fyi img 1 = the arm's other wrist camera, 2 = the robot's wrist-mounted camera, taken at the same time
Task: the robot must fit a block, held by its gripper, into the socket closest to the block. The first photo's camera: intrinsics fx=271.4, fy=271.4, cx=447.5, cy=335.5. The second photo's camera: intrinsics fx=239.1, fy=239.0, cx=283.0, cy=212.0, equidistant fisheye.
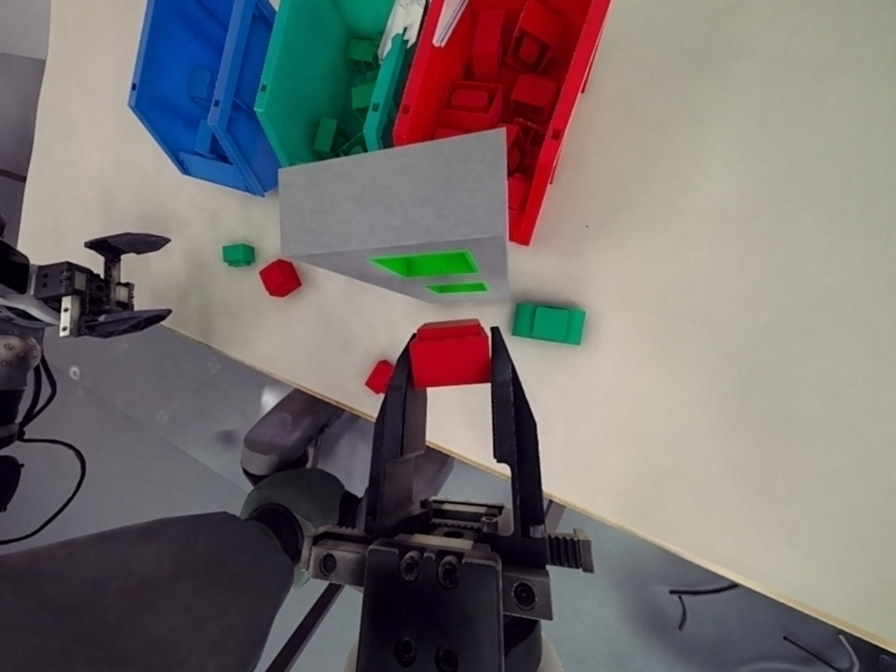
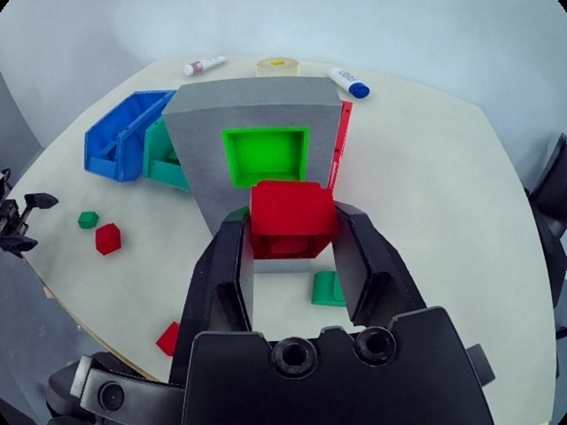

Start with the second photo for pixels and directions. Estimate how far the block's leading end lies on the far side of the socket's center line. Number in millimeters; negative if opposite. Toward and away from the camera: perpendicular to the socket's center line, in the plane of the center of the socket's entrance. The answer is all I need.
-1.0

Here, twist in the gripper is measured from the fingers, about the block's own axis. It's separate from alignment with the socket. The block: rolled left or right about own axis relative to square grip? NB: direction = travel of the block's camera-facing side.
Right

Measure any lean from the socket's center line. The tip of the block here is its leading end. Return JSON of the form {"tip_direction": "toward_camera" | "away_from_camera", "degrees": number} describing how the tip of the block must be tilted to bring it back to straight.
{"tip_direction": "away_from_camera", "degrees": 9}

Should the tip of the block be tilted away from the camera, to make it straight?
Yes

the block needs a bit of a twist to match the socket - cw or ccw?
ccw

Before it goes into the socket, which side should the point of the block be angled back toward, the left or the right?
It should be angled back toward the right.
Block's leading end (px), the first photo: (449, 323)
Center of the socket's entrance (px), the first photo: (430, 267)
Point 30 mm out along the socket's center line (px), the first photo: (431, 334)
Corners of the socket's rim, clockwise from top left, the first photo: (373, 260), (463, 252), (475, 272), (407, 277)
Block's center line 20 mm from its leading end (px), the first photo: (453, 367)
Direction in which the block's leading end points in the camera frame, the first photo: [-0.10, -0.98, -0.16]
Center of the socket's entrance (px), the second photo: (266, 160)
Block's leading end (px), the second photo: (284, 197)
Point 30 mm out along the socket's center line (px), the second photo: (265, 207)
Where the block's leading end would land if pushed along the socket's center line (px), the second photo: (283, 159)
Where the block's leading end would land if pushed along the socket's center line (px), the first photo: (448, 265)

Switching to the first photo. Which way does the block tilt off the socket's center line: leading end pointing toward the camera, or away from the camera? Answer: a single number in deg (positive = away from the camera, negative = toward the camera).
-8

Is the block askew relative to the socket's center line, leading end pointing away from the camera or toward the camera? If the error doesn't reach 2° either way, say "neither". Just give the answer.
Toward
